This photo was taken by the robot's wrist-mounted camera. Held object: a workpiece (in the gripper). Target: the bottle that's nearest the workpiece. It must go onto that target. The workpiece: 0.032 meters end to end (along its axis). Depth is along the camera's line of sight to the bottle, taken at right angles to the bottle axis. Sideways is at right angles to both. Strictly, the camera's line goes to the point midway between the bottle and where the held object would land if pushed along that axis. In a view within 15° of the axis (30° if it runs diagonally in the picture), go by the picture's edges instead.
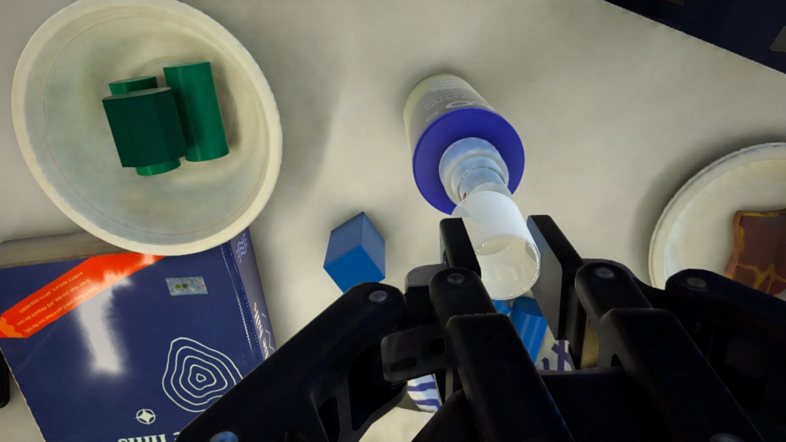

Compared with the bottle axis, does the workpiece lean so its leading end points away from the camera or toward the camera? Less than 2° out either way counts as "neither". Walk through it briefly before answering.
If it were straight, the workpiece would be seen about 24° from end-on
It's seen about 25° from end-on
Its back end leans 25 - 24 = 1° away from the camera, so its leading end points toward the camera
Final answer: neither

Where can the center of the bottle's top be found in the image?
(489, 204)

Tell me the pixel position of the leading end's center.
(485, 225)

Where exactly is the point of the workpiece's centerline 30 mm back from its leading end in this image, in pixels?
(503, 266)

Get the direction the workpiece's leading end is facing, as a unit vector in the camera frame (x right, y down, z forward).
[-0.02, -0.39, 0.92]

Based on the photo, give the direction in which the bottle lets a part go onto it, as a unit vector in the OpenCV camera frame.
[-0.01, -0.37, 0.93]

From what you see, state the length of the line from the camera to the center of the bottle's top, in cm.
20.2 cm

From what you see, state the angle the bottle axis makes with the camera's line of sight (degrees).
23°

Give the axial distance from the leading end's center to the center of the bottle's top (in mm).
16.1 mm

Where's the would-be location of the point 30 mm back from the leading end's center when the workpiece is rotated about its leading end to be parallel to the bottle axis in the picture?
(502, 264)
